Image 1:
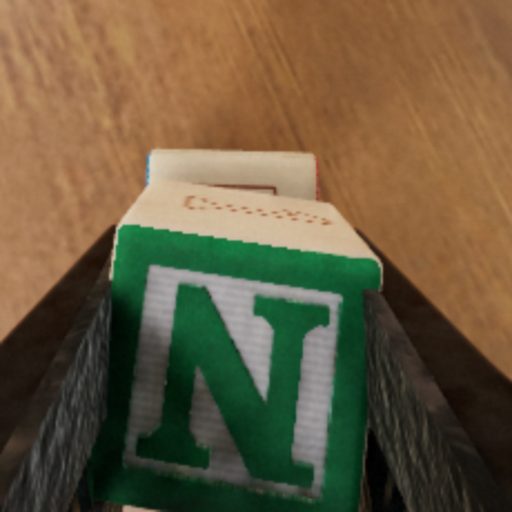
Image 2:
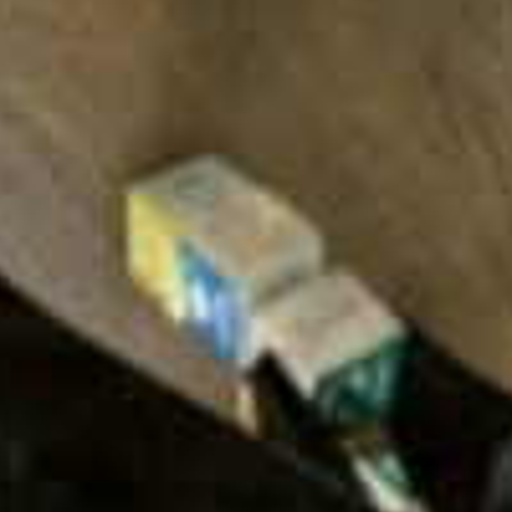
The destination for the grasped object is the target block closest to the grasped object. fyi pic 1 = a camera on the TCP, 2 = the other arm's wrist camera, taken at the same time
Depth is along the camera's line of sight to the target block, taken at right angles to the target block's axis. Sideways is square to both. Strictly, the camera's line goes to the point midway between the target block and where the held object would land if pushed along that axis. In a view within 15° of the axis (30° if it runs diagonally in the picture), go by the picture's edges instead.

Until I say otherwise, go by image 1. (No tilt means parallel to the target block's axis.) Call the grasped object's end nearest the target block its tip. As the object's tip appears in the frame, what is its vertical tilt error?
Tip tilted up
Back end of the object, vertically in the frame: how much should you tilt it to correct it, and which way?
7°, up
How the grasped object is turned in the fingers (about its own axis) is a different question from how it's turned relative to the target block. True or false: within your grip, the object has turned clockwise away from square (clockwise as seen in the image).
True
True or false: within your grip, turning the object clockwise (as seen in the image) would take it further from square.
True
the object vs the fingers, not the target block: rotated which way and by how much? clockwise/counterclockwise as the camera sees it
clockwise, 7°
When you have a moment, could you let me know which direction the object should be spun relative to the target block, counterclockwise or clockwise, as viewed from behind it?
Counterclockwise
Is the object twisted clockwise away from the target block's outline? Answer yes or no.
Yes
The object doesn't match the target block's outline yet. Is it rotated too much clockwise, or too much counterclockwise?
It's rotated too much clockwise.
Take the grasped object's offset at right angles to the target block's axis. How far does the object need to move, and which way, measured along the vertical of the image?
5.8 mm toward the top
